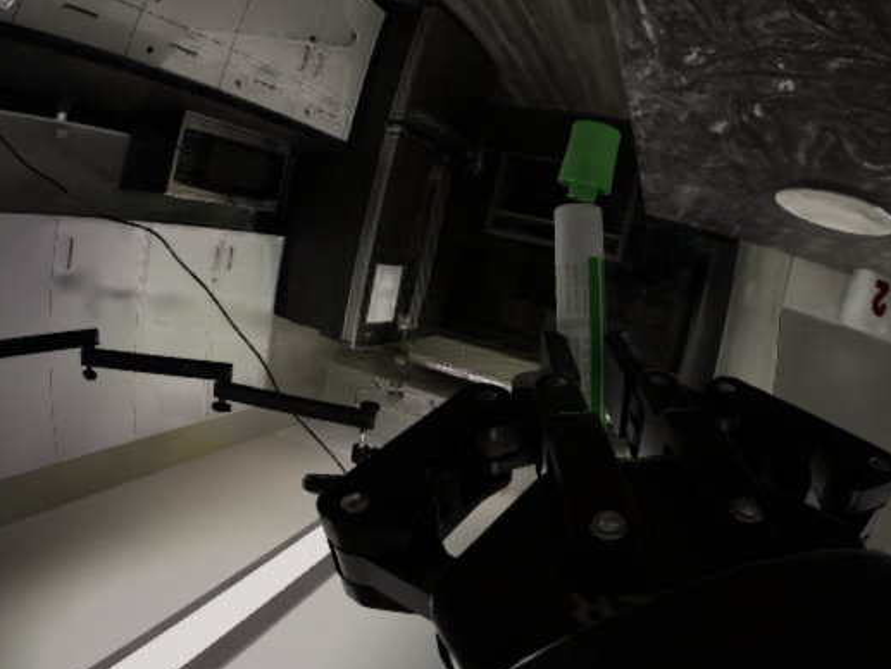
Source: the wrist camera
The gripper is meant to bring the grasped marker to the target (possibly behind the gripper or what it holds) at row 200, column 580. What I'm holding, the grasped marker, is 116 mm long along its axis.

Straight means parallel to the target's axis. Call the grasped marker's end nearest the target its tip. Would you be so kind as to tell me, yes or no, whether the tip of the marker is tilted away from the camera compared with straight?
Yes

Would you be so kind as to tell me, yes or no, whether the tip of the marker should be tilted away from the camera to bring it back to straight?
No

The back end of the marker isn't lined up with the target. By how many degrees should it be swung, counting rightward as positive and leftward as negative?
-15°
